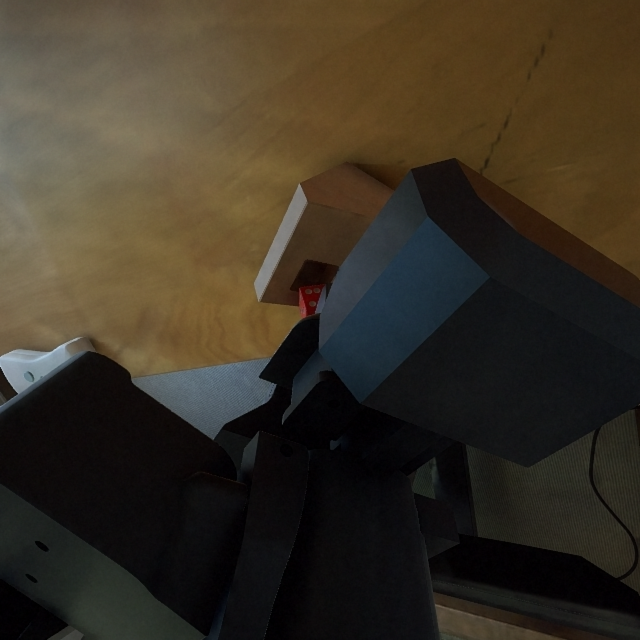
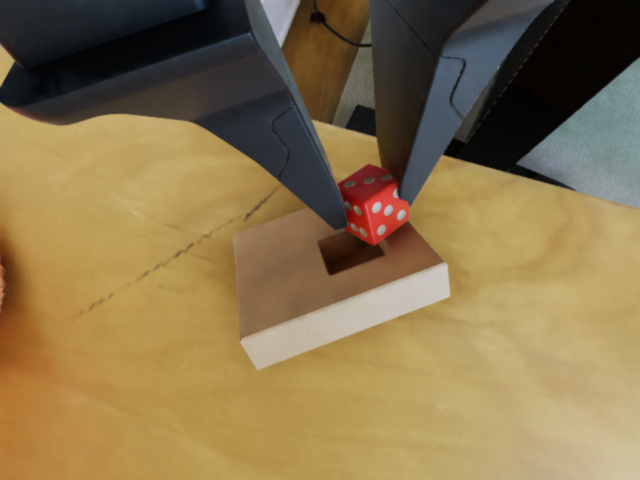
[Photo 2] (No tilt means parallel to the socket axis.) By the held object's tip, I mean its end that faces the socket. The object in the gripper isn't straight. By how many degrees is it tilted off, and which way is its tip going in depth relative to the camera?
2°, tip away from the camera

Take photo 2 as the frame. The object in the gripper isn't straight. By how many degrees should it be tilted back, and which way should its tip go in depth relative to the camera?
2°, tip toward the camera

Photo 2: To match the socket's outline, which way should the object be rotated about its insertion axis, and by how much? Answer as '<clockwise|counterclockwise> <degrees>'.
clockwise 24

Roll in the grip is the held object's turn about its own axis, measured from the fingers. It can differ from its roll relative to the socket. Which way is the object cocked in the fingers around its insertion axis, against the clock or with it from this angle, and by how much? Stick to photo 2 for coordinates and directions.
Against the clock, 29°

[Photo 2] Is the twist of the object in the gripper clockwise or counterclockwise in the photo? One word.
counterclockwise

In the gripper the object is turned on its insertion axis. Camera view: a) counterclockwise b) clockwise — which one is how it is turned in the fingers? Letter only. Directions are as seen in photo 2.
a

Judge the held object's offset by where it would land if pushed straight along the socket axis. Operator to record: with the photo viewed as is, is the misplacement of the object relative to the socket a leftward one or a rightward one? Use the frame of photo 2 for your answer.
Rightward

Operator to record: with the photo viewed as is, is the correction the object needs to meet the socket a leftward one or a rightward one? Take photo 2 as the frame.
Leftward

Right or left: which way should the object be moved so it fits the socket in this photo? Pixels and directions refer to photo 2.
left

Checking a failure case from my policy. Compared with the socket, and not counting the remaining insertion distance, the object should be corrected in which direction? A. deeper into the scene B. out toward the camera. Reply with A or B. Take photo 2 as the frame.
B
